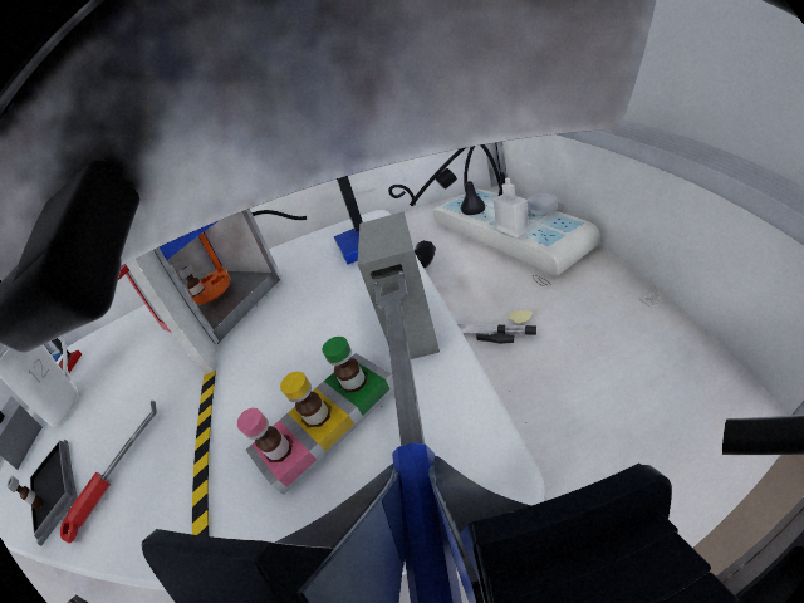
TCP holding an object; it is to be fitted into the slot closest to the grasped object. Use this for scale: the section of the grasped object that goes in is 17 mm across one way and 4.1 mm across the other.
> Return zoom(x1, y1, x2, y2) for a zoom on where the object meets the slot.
zoom(320, 230, 450, 360)
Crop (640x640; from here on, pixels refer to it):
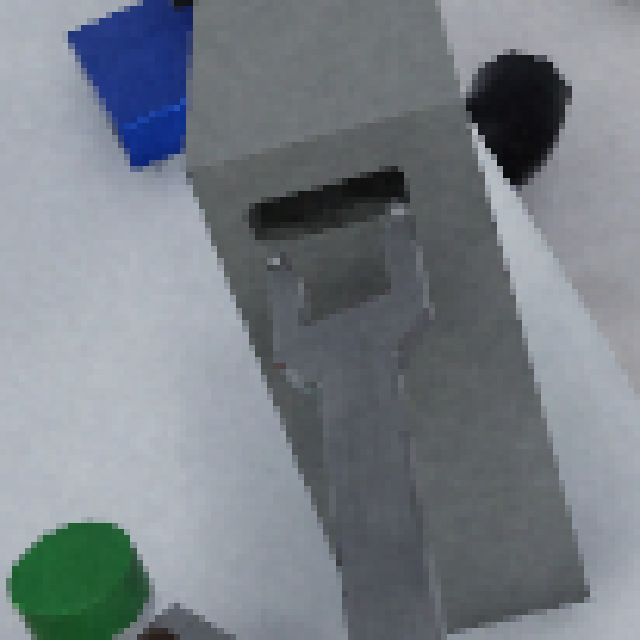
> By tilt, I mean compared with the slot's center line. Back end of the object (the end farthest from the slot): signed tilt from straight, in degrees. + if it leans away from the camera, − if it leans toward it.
5°
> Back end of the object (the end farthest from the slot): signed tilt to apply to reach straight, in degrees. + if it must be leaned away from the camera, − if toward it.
-5°
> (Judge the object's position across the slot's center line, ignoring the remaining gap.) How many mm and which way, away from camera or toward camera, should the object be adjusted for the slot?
2 mm away from the camera.
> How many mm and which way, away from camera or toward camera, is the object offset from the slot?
2 mm toward the camera.
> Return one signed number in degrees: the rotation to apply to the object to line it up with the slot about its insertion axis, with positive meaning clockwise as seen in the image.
9
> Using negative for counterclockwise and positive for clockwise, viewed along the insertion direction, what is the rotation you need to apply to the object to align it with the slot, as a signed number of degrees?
+9°
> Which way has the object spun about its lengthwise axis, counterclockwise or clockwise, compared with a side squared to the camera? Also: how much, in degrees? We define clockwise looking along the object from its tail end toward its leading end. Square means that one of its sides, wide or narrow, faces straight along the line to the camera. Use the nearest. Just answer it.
Counterclockwise, 18 degrees
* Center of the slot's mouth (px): (328, 207)
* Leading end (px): (337, 233)
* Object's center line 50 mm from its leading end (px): (386, 578)
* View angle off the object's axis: 37 degrees
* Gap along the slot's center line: 0.9 cm
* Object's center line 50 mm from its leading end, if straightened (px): (370, 543)
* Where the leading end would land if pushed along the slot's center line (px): (333, 190)
